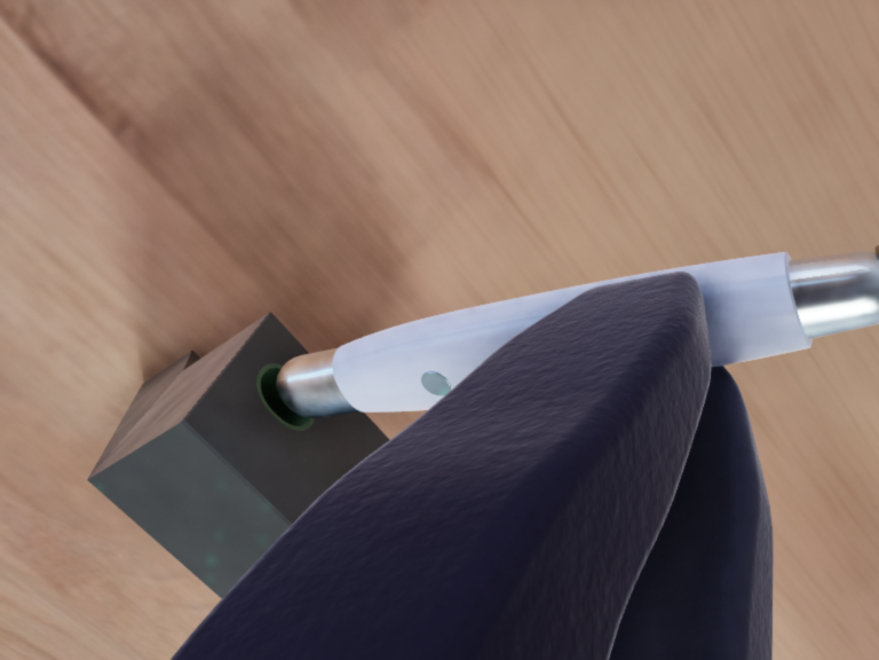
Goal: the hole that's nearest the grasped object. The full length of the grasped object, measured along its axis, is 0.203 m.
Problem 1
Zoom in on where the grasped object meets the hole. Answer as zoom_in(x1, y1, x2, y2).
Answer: zoom_in(180, 160, 500, 480)
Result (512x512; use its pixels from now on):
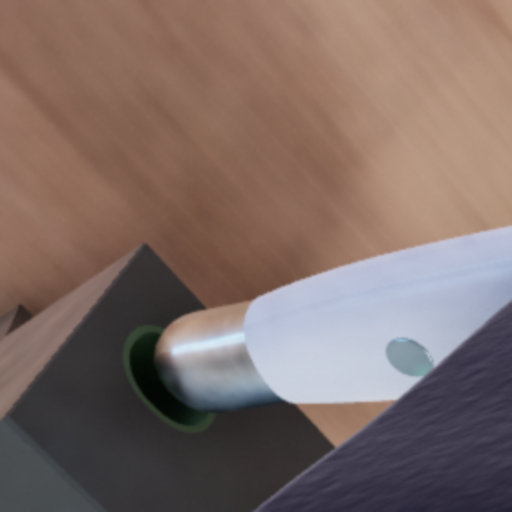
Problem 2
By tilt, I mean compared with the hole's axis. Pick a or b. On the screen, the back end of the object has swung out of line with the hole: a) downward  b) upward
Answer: a
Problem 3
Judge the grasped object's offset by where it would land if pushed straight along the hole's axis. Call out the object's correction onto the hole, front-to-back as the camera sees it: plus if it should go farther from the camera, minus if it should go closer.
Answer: +7.6 mm
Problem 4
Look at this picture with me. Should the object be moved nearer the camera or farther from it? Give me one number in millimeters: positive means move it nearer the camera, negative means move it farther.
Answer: -7.6 mm
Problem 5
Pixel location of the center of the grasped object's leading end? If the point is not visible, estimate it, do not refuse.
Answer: (168, 370)
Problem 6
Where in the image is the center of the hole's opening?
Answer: (171, 379)
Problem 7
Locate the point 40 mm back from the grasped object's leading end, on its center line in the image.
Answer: (447, 315)
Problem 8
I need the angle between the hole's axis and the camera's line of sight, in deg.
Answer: 47°
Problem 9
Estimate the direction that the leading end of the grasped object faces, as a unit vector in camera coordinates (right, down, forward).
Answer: [-0.82, 0.18, 0.54]
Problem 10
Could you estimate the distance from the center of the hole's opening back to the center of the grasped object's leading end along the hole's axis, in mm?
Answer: 7.6 mm
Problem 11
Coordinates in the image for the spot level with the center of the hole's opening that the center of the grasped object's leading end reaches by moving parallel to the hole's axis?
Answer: (128, 393)
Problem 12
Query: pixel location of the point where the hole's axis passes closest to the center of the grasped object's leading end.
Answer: (210, 357)
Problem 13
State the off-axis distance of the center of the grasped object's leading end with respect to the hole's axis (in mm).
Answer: 7.7 mm
